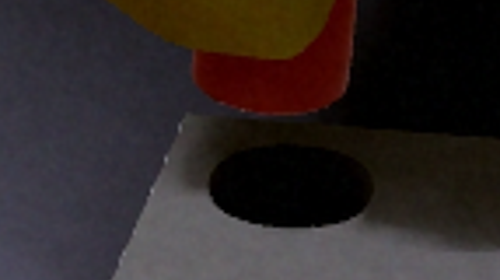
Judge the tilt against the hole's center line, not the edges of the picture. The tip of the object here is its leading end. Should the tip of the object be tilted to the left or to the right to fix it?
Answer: The tip should be tilted to the right.
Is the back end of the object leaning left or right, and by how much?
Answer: Right, 4°
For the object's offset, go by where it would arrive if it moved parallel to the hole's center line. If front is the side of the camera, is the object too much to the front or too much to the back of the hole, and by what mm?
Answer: Too much to the back, 3.5 mm.
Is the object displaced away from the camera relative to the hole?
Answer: Yes
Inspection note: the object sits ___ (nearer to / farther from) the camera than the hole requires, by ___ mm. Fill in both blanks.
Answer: Farther from, 3.5 mm
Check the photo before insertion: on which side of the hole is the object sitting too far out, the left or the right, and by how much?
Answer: The left, 2.9 mm
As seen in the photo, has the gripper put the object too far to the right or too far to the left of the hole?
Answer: It has put it too far to the left.
